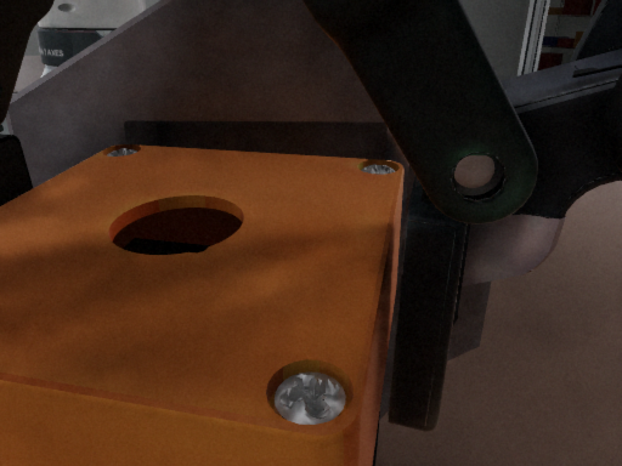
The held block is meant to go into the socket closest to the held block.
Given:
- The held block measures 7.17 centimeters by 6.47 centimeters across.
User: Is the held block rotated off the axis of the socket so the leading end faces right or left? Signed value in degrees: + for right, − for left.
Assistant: 15

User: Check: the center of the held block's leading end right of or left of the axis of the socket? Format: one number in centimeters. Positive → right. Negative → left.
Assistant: -0.30

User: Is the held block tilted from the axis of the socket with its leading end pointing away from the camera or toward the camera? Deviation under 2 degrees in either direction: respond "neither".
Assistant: toward

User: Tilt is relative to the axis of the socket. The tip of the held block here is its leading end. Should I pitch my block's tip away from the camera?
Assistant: Yes.

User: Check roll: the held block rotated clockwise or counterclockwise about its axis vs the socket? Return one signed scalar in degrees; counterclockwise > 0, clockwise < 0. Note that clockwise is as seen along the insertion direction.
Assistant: 1

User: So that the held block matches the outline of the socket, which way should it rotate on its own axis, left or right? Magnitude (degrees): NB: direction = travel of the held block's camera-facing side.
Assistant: right, 1 degree

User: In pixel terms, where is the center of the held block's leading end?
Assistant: x=259, y=266

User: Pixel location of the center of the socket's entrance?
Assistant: x=272, y=241

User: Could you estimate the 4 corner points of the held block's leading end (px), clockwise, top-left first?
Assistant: x=117, y=141, x=401, y=159, x=385, y=376, x=158, y=343

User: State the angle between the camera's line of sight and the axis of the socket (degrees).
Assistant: 25 degrees

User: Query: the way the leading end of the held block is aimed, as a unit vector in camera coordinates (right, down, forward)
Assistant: [0.22, -0.46, 0.86]

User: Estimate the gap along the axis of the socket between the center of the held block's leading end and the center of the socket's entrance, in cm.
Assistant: 1.61 cm

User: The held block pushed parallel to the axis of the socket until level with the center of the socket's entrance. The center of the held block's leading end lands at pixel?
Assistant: x=262, y=240

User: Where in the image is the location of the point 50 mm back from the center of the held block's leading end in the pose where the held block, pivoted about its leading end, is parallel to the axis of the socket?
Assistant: x=248, y=401

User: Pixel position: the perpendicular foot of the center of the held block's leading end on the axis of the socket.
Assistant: x=271, y=267
